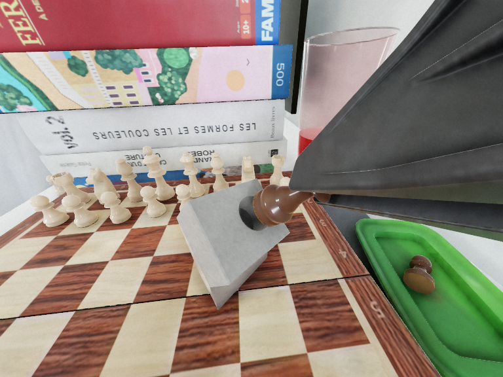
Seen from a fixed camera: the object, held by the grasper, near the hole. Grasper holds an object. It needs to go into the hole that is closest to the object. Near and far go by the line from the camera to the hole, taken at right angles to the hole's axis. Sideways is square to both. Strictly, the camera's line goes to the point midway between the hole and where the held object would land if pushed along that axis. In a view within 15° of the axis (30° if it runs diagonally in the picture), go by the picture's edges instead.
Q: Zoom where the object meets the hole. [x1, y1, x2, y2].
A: [230, 150, 330, 250]
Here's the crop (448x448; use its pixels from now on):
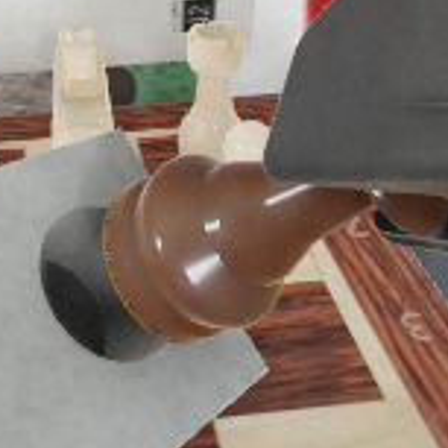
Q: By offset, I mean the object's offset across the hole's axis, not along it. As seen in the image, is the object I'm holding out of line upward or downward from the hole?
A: downward
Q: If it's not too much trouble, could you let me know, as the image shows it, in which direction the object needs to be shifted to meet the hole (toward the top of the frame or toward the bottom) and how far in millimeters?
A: Toward the top of the frame, 1 mm
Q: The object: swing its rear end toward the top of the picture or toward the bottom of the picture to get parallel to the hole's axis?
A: up
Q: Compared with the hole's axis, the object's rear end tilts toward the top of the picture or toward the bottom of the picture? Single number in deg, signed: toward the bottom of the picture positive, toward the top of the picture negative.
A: 5.5
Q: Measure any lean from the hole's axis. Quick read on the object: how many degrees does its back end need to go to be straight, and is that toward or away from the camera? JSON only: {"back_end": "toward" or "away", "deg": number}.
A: {"back_end": "toward", "deg": 3.0}
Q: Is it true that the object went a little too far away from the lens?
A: No
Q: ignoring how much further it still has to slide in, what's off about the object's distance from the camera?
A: it's too close
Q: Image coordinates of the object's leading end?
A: (168, 260)
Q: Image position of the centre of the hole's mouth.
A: (112, 280)
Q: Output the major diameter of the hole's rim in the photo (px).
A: 167
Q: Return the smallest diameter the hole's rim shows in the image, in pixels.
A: 125
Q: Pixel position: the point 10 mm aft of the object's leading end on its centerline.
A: (241, 225)
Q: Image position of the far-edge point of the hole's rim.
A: (160, 249)
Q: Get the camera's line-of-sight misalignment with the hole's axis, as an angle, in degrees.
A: 41.2
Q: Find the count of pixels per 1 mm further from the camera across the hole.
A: 6.6
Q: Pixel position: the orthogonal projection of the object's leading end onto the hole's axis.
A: (168, 243)
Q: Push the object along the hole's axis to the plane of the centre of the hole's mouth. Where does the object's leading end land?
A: (111, 296)
